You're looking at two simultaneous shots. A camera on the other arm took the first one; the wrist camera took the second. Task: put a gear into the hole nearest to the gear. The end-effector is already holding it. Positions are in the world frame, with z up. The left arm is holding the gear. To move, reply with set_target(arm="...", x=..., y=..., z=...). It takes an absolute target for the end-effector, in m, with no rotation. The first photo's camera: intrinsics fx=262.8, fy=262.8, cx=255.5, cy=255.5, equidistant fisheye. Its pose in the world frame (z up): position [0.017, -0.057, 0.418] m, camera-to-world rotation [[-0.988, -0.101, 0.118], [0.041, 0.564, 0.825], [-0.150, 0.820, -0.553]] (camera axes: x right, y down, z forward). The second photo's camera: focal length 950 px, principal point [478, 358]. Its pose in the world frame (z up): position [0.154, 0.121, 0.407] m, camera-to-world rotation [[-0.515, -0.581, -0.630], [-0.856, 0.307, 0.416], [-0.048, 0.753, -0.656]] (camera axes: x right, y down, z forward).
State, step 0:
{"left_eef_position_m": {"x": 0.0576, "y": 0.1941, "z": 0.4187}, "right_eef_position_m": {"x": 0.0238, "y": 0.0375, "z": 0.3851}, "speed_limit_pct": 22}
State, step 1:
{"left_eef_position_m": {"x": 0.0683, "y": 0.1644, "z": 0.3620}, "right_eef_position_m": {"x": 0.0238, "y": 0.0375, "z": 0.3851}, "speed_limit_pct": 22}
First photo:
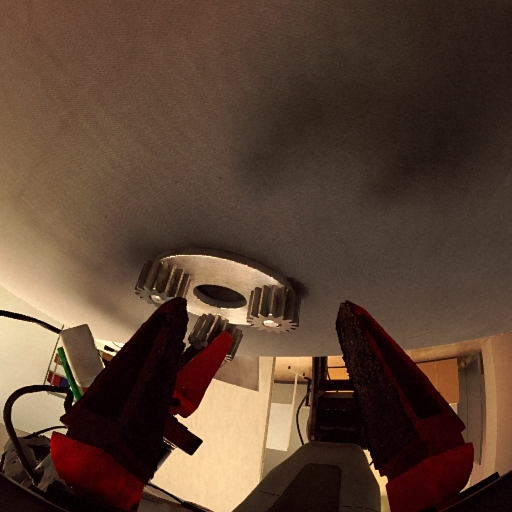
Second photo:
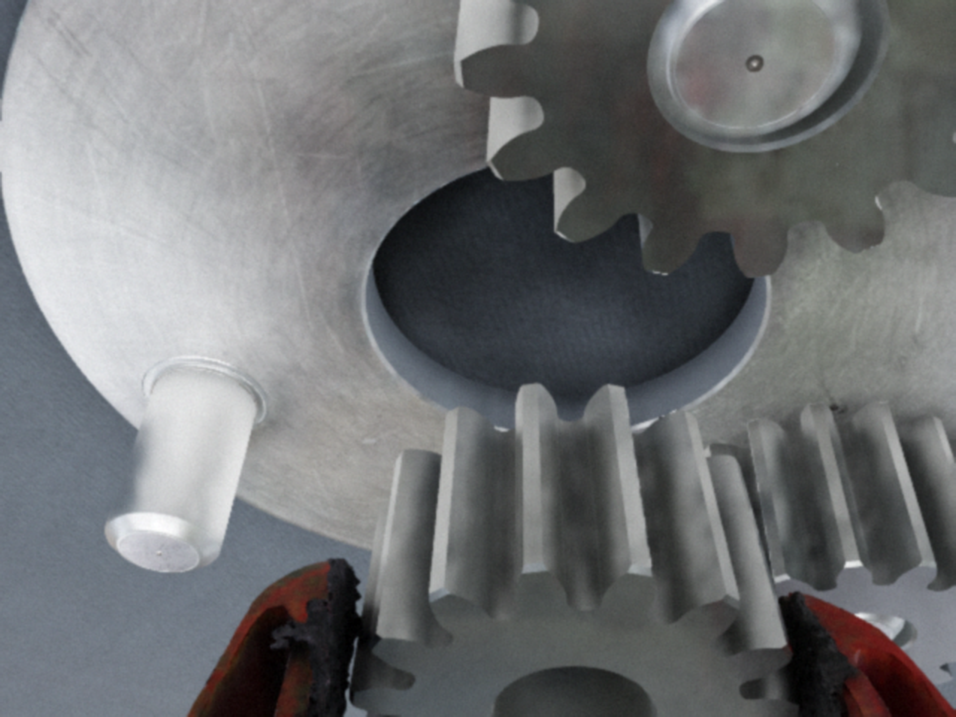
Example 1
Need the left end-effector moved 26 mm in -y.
set_target(arm="left", x=0.0683, y=0.1384, z=0.3620)
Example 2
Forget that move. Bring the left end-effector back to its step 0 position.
set_target(arm="left", x=0.0576, y=0.1941, z=0.4187)
